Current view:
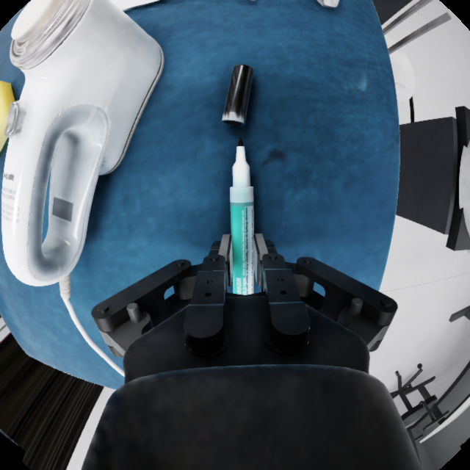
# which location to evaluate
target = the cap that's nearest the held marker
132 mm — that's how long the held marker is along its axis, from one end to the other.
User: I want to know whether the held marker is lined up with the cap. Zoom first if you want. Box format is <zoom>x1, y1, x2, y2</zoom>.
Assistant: <zoom>190, 100, 290, 200</zoom>
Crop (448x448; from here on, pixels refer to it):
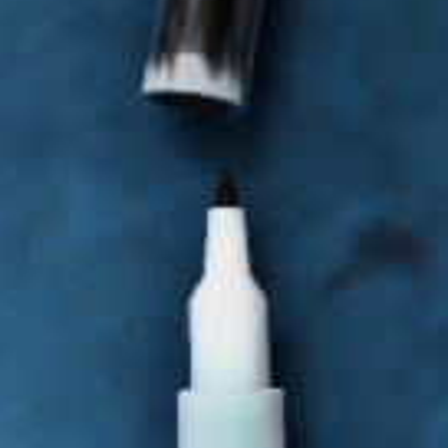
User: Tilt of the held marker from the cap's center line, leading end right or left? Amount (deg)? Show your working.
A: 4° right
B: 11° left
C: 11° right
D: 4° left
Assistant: Leading end at [224, 172]
30 mm back along its center line: [229, 364]
If it were straight, that would be at [192, 361]
The difference has a component of 36.4 px right
At about 6.51 px/mm, that's 36.4 / 6.51 = 5.6 mm
Its rear end leans asin(5.6 / 30) = 11° that way, so its leading end points left
Answer: B
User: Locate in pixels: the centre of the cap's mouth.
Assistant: [193, 104]
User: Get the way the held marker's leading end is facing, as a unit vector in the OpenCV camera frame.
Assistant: [-0.03, -0.97, -0.25]
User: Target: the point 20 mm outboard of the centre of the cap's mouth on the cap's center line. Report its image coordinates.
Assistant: [171, 227]
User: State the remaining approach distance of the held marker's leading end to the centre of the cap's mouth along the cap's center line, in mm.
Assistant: 10.1 mm
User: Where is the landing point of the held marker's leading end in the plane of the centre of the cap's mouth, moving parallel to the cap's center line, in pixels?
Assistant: [235, 110]
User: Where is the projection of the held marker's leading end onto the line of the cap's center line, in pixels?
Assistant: [182, 166]
